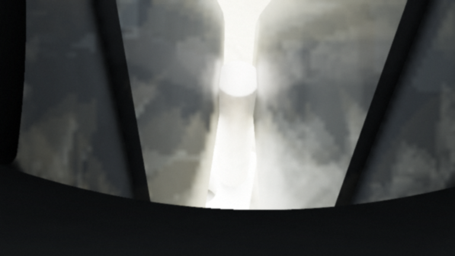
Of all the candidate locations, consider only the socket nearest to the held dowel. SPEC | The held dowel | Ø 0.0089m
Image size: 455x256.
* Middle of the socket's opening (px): [200, 186]
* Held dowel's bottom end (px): [232, 172]
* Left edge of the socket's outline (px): [182, 186]
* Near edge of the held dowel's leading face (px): [233, 186]
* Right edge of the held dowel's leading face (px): [248, 172]
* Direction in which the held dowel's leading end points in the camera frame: [-0.01, 0.48, 0.88]
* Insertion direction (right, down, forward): [-0.02, 0.47, 0.88]
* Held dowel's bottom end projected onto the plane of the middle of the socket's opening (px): [232, 177]
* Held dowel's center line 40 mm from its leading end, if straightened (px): [237, 100]
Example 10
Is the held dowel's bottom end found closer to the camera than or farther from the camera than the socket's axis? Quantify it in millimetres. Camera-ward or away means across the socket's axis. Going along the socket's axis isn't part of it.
Farther, 2.8 mm
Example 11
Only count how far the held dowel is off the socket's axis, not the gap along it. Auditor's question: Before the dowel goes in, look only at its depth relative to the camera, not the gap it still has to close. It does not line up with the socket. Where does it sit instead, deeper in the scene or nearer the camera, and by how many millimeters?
Deeper in the scene, 2.8 mm
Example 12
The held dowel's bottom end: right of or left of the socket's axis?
Right
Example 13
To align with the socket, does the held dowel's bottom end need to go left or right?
Left
